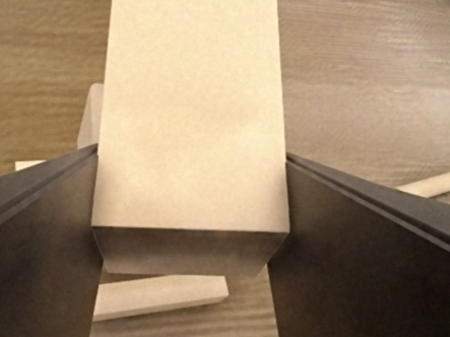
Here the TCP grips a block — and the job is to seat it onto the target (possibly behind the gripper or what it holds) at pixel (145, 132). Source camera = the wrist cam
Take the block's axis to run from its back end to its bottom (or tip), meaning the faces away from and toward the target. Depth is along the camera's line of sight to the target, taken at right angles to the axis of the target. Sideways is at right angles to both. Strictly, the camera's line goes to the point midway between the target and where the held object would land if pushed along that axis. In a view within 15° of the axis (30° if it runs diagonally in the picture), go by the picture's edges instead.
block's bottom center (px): (186, 134)
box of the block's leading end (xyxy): [107, 16, 257, 277]
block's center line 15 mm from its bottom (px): (190, 97)
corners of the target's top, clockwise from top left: (89, 80), (188, 89), (201, 184), (94, 182)
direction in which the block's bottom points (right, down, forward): [-0.07, 0.39, 0.92]
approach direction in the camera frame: [-0.31, 0.43, 0.85]
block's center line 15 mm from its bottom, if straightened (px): (208, 94)
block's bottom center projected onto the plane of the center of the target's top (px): (156, 186)

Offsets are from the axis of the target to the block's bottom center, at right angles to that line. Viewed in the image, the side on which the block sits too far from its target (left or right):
Right

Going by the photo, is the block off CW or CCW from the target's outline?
It's off 7° CW.

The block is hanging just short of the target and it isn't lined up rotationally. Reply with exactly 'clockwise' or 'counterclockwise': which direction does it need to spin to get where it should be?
counterclockwise

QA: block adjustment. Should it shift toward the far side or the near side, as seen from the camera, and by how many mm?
Far side, 13 mm

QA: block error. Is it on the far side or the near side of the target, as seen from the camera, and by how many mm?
Near side, 13 mm

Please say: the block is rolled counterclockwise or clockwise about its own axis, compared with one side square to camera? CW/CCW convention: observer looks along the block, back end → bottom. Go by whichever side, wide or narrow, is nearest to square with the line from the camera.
counterclockwise

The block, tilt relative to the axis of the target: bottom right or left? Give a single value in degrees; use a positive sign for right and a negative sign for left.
12

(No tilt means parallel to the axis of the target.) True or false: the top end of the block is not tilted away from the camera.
True

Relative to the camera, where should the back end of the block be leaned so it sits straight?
Away from the camera
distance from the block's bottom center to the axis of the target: 16 mm
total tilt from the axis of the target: 15 deg
